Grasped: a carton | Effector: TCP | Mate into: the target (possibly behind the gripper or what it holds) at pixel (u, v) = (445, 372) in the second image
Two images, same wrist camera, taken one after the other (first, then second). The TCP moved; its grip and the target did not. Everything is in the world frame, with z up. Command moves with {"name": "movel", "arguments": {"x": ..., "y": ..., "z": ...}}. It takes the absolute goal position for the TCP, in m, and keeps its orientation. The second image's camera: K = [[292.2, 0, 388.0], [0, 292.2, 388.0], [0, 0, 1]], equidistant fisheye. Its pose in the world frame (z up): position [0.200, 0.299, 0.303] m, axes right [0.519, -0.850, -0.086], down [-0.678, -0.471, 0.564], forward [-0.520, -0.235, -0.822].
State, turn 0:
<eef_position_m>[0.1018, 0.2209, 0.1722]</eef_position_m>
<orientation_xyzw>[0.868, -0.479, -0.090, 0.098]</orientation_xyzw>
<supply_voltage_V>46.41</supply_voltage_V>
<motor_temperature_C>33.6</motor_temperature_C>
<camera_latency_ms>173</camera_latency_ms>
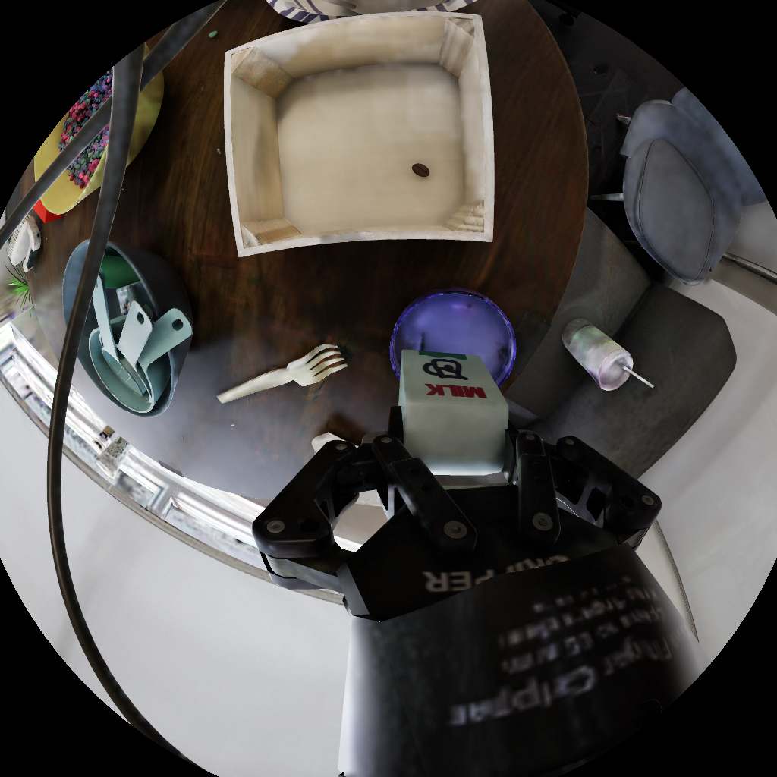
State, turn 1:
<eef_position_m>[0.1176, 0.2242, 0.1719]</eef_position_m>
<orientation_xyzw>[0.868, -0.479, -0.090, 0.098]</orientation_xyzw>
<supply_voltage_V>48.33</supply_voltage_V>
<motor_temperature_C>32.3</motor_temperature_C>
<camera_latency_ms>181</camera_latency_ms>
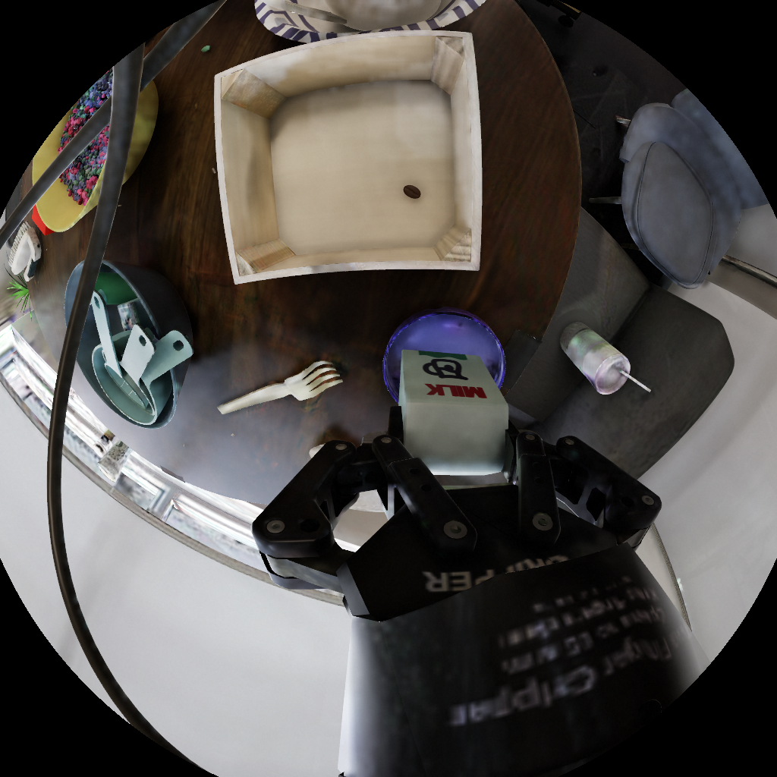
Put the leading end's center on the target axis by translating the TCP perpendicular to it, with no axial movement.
{"name": "movel", "arguments": {"x": 0.1174, "y": 0.2151, "z": 0.1719}}
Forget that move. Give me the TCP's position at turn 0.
[0.1018, 0.2209, 0.1722]
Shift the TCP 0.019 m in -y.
{"name": "movel", "arguments": {"x": 0.1176, "y": 0.2052, "z": 0.1719}}
